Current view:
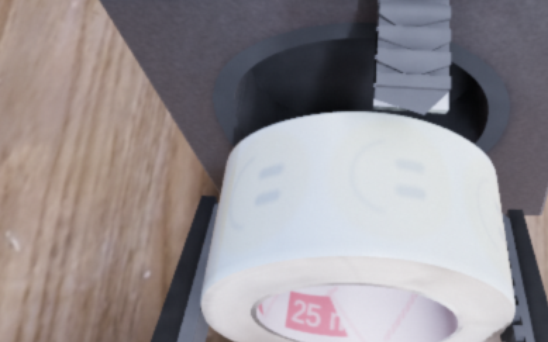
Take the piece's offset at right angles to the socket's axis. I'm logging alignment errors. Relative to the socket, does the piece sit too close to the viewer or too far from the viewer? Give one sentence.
It sits too far from the viewer.
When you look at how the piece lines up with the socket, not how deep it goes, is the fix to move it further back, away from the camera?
No
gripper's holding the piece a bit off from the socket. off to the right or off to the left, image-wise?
to the right
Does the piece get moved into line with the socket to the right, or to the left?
left
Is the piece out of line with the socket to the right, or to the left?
right
